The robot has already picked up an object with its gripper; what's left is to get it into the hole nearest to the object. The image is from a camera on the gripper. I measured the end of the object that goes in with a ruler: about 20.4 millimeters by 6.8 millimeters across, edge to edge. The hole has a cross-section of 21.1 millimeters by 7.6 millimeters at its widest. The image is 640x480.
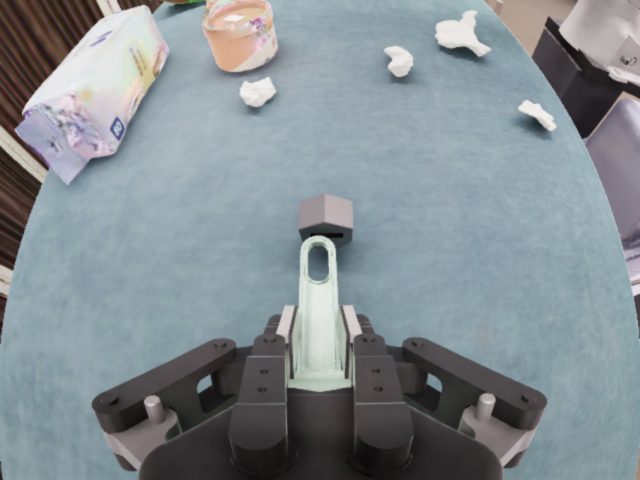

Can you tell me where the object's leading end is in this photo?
(318,237)

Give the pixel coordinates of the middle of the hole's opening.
(326,235)

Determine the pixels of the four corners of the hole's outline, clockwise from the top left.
(308,233), (343,232), (343,237), (310,238)

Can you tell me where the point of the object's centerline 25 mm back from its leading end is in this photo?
(318,276)

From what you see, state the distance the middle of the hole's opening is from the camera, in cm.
19.1 cm

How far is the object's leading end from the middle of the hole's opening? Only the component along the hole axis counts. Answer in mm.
4 mm

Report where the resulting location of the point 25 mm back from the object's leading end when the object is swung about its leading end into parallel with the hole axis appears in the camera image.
(317,277)

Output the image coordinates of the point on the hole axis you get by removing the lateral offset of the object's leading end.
(326,241)

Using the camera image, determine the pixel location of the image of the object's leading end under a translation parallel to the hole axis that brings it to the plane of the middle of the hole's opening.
(318,231)

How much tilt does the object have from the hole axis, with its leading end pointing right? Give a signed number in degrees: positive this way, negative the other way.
-1.1

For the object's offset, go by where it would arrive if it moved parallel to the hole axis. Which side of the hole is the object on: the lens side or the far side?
the lens side

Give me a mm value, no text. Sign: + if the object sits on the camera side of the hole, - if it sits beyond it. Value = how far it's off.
6

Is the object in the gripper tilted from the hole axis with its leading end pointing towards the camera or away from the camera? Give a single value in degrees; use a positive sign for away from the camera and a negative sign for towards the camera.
5.6

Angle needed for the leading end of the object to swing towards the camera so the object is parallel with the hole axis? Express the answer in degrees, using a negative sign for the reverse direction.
5.6
